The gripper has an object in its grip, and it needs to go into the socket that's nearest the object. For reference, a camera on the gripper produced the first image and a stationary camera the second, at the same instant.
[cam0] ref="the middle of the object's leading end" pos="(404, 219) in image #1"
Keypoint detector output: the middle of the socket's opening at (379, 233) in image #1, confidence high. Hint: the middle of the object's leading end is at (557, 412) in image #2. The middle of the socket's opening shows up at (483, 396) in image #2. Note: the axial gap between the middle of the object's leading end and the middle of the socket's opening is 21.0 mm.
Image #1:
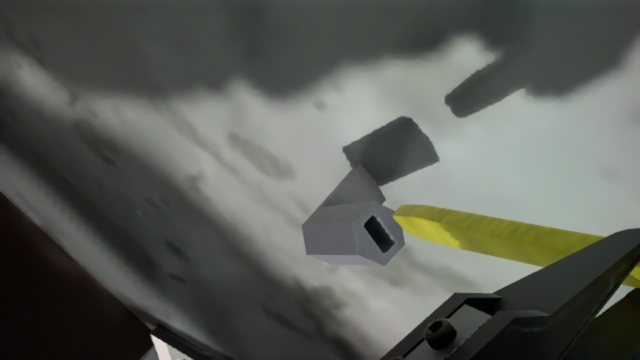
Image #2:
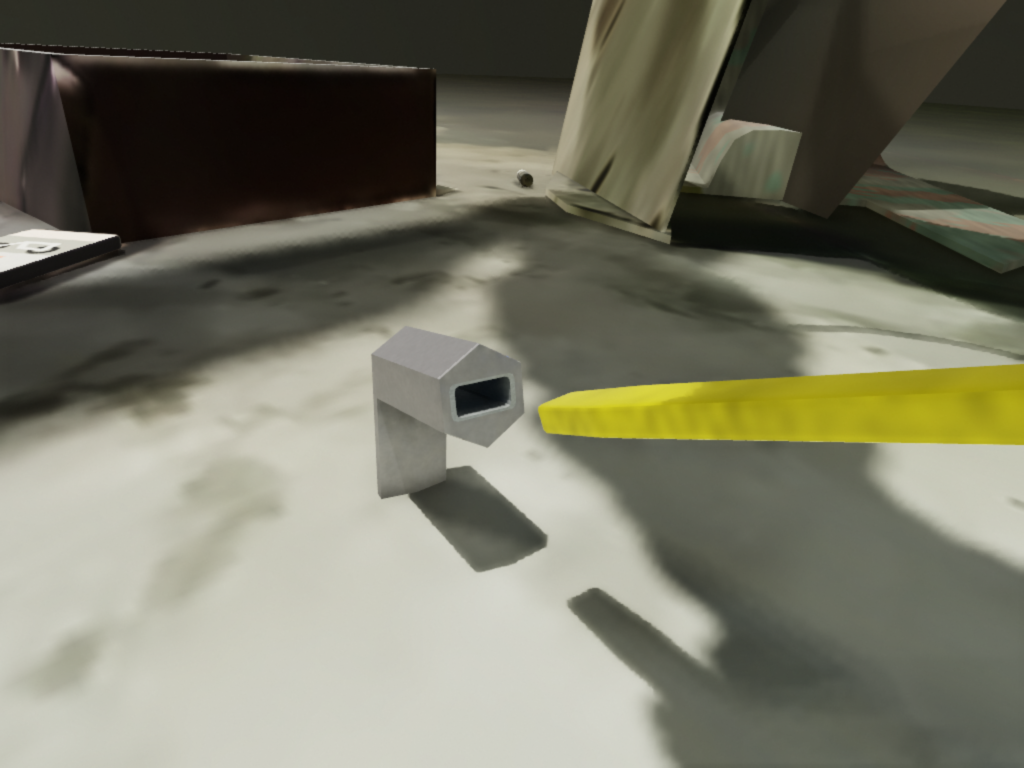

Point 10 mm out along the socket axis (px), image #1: (394, 233)
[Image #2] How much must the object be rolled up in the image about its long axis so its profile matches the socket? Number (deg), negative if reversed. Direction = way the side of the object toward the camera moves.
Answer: 7
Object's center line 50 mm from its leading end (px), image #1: (483, 235)
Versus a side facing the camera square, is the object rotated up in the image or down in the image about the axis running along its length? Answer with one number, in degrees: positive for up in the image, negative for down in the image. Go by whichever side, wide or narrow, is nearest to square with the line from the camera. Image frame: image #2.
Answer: -18
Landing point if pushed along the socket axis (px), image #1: (372, 221)
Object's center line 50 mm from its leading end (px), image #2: (761, 408)
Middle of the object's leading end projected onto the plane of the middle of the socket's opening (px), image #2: (504, 393)
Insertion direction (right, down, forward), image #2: [-0.52, -0.17, 0.84]
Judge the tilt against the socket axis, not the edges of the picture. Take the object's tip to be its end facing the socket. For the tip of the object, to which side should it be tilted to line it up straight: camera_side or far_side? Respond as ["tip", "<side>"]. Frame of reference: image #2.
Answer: ["tip", "camera_side"]
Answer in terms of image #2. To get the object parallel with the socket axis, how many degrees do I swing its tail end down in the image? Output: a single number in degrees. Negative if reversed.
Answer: 11
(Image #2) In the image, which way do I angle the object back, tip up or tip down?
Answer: Tip up
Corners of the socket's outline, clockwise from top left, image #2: (454, 387), (509, 375), (511, 406), (457, 419)
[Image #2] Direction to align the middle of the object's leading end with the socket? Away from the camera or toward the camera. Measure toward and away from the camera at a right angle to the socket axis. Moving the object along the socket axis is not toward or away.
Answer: Toward
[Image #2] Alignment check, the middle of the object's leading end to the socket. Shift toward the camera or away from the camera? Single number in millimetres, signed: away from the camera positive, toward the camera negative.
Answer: -5.0
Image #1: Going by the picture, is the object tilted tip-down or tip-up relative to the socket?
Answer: tip-up
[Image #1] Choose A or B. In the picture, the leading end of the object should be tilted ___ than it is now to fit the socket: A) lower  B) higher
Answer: A
